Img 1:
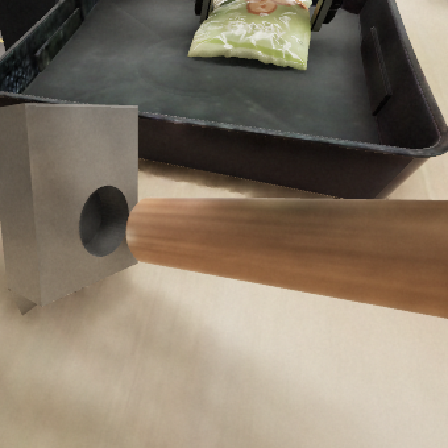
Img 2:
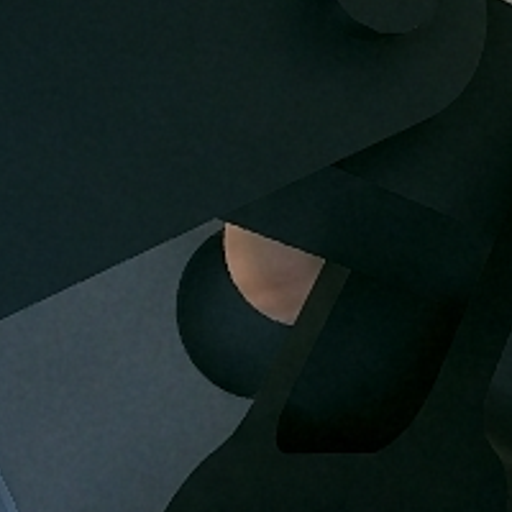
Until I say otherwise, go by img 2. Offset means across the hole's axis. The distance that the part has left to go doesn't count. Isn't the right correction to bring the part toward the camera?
Yes
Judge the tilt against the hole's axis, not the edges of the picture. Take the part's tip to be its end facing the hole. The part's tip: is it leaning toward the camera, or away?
away
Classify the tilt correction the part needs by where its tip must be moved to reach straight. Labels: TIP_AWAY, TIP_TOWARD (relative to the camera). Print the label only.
TIP_TOWARD
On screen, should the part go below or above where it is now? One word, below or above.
below
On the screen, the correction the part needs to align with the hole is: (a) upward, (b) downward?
(b) downward
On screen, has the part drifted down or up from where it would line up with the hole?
Up
